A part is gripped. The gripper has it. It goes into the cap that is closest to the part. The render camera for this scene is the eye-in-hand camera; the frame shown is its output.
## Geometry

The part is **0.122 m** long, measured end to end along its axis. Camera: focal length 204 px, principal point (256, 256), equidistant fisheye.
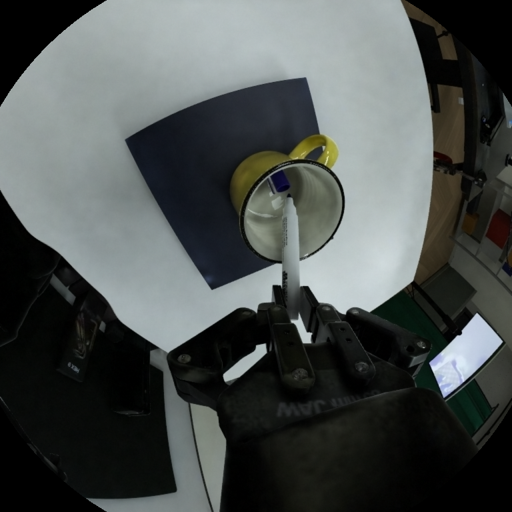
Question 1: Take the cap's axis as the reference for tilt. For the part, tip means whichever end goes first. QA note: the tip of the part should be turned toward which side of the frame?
Left
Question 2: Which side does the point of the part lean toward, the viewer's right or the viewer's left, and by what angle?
The viewer's right, 17.1°
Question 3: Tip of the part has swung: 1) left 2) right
2
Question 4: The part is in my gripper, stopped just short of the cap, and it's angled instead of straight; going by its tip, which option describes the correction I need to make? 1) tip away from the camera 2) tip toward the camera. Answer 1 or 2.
2
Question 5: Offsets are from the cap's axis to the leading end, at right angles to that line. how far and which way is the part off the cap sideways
2.7 mm right
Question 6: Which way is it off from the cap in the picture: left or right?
Right
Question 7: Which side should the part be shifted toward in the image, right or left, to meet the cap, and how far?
Left, 2.7 mm
